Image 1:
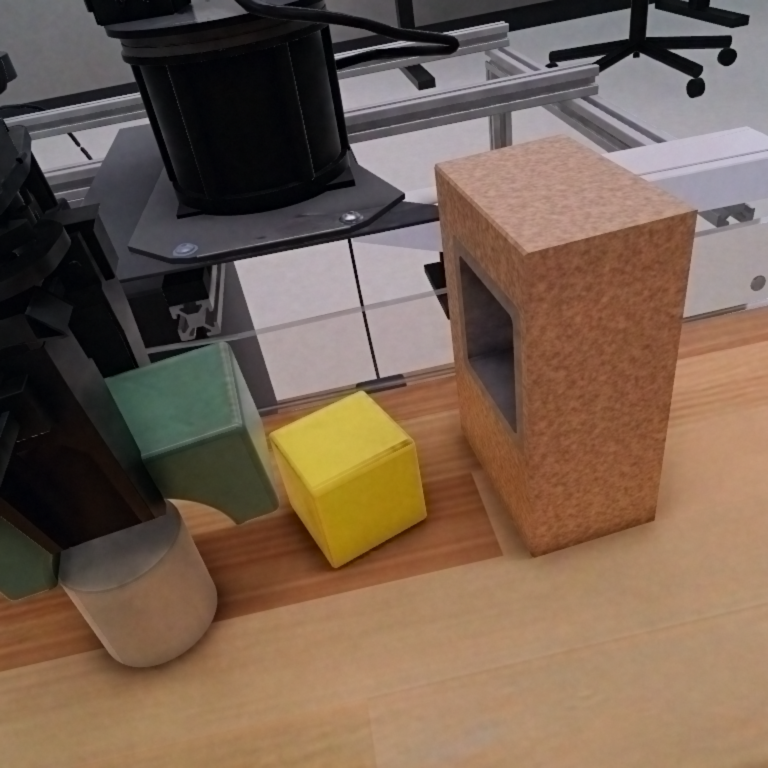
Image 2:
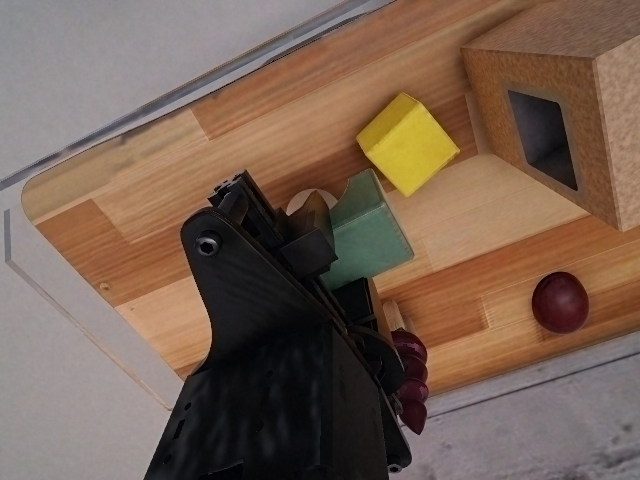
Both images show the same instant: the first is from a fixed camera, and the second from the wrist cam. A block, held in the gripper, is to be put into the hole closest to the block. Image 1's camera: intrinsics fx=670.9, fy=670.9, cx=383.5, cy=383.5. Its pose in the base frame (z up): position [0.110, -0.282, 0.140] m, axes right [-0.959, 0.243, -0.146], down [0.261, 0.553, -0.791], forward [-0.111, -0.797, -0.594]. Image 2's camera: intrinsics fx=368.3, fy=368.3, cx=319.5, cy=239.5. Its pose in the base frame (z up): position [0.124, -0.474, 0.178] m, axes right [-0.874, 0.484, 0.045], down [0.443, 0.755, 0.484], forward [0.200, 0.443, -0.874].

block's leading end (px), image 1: (255, 423)
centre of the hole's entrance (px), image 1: (487, 343)
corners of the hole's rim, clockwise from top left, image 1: (458, 253), (512, 318), (517, 436), (468, 361)
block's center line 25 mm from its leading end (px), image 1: (146, 459)
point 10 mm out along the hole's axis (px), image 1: (446, 353)
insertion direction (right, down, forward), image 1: [0.96, -0.26, 0.11]
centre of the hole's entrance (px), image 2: (540, 138)
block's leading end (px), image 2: (393, 211)
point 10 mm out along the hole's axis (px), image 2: (512, 152)
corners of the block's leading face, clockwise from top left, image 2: (371, 165), (399, 218), (417, 259), (385, 201)
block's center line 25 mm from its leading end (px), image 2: (337, 238)
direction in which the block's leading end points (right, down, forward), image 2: [0.87, -0.43, -0.25]
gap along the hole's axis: 56.3 mm
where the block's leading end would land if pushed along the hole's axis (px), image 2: (535, 139)
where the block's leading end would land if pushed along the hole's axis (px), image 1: (490, 359)

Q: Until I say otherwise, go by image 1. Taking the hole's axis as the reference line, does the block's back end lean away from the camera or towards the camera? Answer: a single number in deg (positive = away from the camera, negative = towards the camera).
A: 1

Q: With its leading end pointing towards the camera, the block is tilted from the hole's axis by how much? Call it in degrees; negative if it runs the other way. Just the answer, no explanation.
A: 1

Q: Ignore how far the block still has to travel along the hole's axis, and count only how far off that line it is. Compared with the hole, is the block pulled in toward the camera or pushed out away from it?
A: Pushed out

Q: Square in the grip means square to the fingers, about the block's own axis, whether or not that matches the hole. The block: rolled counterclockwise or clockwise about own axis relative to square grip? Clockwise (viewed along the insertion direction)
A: clockwise

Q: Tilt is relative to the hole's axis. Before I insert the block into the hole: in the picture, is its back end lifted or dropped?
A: Dropped

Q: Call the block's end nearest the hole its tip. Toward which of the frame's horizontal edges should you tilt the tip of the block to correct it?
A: Toward the bottom edge

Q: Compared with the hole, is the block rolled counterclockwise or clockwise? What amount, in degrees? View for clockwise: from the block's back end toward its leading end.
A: clockwise, 6 deg

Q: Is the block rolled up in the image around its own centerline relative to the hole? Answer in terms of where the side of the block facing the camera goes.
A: no

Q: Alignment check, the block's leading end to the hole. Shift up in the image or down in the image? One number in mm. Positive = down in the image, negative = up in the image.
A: -3.9

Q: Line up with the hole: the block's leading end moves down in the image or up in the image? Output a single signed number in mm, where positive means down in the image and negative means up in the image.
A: -3.9
